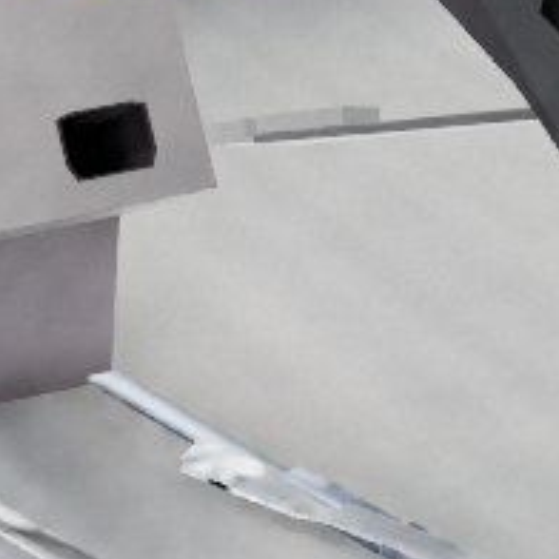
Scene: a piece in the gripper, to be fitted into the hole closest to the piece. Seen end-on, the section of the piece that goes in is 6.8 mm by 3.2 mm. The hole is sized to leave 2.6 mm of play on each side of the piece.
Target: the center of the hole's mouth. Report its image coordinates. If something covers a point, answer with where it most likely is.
[107, 140]
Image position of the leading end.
[227, 134]
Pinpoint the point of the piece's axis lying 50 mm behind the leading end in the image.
[463, 111]
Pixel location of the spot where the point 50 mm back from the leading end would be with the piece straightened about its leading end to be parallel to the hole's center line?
[446, 60]
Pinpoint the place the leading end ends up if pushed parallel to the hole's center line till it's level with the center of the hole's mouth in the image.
[140, 163]
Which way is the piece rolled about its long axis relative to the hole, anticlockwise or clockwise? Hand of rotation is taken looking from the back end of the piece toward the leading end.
clockwise
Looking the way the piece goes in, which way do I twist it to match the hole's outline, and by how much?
Counterclockwise, 12°
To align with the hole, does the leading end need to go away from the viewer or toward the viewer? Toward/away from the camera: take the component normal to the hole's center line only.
toward
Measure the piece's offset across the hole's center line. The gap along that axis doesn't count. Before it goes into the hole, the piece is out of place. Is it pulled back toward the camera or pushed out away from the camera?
Pushed out
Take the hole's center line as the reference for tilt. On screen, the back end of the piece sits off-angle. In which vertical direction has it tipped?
Down
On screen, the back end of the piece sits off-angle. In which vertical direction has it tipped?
Down
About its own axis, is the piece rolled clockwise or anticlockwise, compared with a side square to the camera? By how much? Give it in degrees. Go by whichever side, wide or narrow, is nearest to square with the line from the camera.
clockwise, 7°
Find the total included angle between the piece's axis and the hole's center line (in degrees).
6°
